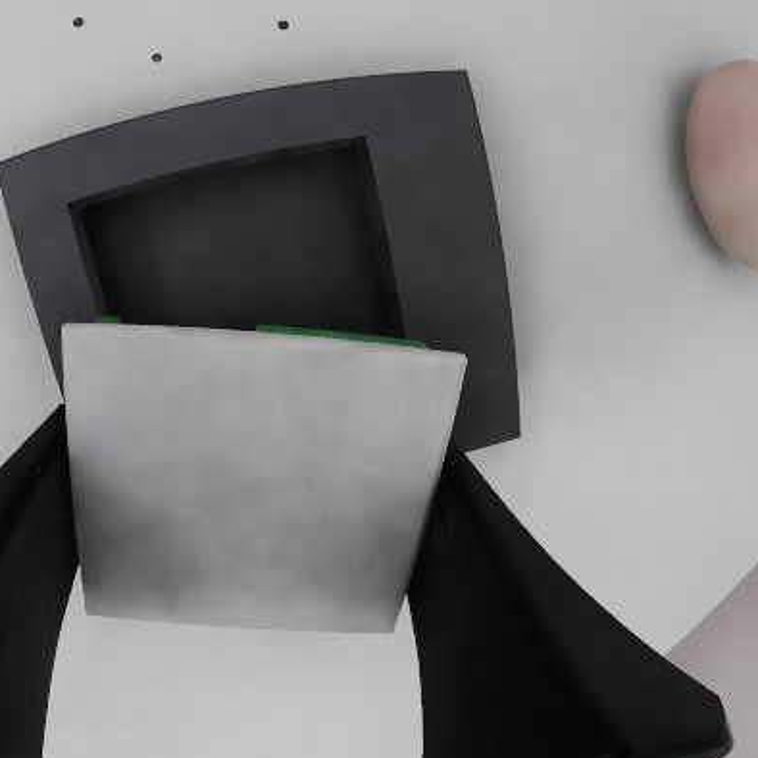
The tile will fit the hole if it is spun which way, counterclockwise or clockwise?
counterclockwise
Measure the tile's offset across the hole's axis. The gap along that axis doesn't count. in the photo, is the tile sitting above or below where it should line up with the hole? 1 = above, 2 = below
2
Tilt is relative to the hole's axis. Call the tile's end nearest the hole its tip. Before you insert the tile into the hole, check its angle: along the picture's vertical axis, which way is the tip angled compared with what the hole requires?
Up
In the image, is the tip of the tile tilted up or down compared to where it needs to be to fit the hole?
up
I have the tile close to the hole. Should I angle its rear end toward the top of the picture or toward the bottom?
Top
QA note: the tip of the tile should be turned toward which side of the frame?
Left
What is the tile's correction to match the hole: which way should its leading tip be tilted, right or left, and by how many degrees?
Left, 6 degrees
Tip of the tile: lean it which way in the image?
Left
